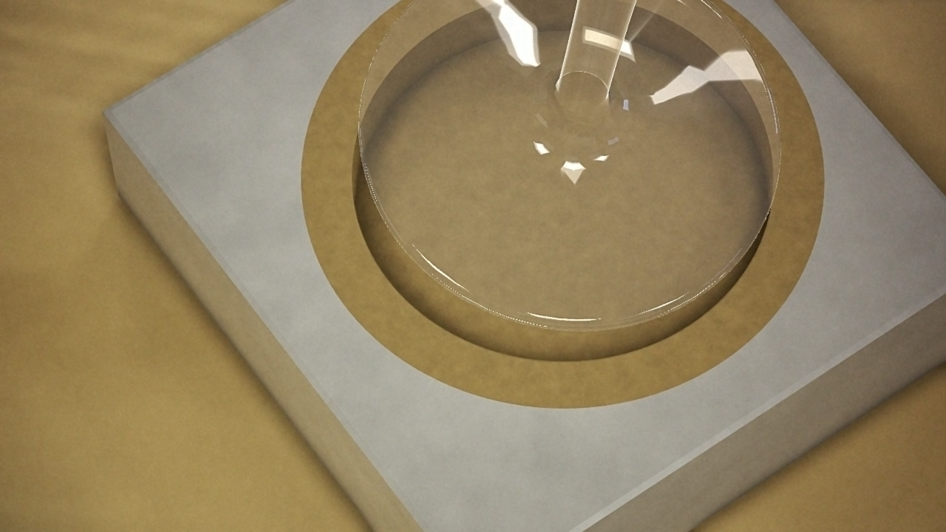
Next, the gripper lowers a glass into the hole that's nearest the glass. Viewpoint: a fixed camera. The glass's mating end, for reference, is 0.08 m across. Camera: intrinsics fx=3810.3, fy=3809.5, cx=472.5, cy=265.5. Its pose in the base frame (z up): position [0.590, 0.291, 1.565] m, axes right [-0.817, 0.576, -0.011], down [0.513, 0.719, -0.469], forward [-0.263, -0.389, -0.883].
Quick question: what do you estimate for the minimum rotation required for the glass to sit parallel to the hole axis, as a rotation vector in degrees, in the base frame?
[7, 2, 0]

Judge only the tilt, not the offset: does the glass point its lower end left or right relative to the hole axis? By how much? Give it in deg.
left, 6 degrees

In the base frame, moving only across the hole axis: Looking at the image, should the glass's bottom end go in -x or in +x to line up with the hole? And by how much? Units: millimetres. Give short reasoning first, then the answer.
Move right ≈ -1.3 mm, along [-0.80, 0.60, 0.00]
Move away from the camera ≈ -1.1 mm, along [-0.60, -0.80, 0.00]
x: -1.3 × -0.8 + -1.1 × -0.6 = 1.7 mm
Answer: +x, 1.7 mm

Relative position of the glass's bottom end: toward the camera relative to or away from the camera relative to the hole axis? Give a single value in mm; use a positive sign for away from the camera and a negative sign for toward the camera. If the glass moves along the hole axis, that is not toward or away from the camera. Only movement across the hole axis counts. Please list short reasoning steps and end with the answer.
Lower end at (570, 136), hole at (562, 173)
Gap along the axis ≈ 12.3 mm
Pushed straight in, it lands at (569, 168)
Its miss has a component of 4.9 px away from the camera
Scale that way ≈ 4.55 px/mm
Offset = 4.9 / 4.55 = 1.1 mm
Answer: 1.1

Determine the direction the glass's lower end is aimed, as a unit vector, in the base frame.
[0.04, -0.13, -0.99]

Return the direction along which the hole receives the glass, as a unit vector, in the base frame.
[0.00, 0.00, -1.00]

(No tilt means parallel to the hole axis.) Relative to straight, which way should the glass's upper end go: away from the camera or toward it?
Its upper end should go away from the camera.

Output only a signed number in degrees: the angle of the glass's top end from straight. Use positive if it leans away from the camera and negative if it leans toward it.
-5

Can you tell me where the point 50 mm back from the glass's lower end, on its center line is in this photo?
(603, 16)

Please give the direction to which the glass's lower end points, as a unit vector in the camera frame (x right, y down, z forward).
[-0.09, 0.39, 0.91]

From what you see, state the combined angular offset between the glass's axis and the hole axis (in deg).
8 degrees
